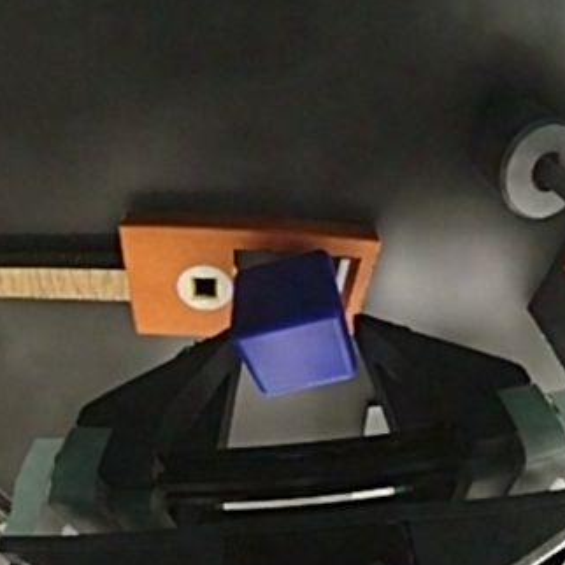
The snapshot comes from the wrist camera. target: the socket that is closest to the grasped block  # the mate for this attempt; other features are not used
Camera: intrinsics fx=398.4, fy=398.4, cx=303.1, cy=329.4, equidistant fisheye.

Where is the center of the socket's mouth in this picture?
(292, 293)
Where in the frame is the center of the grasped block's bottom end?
(290, 290)
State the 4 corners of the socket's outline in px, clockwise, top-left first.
(233, 248), (361, 257), (340, 330), (230, 325)
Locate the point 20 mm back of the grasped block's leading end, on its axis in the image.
(294, 321)
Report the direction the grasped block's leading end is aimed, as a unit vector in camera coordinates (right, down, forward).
[-0.09, -0.69, 0.72]
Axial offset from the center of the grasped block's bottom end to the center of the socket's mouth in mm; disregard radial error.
5.2 mm
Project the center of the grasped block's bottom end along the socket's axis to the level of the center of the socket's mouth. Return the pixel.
(290, 283)
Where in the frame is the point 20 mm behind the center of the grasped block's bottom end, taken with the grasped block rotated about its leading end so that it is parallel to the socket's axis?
(293, 322)
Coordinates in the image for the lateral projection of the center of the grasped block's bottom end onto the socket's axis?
(292, 300)
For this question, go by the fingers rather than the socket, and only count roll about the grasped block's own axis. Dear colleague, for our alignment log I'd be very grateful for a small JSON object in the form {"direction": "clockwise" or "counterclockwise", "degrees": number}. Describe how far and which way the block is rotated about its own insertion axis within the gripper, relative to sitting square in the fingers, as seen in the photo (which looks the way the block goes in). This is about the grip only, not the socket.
{"direction": "counterclockwise", "degrees": 11}
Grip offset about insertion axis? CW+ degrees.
-11°
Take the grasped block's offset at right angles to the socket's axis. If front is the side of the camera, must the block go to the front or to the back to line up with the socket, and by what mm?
To the back, 5.8 mm.
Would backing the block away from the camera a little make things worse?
No
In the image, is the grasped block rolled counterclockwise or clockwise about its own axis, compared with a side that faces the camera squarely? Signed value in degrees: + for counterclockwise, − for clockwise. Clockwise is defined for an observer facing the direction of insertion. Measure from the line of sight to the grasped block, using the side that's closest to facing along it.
11
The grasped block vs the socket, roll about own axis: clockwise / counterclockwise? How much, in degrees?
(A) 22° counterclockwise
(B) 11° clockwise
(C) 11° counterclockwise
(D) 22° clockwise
A
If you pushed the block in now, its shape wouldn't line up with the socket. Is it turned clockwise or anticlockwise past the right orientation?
It's turned anticlockwise past it.
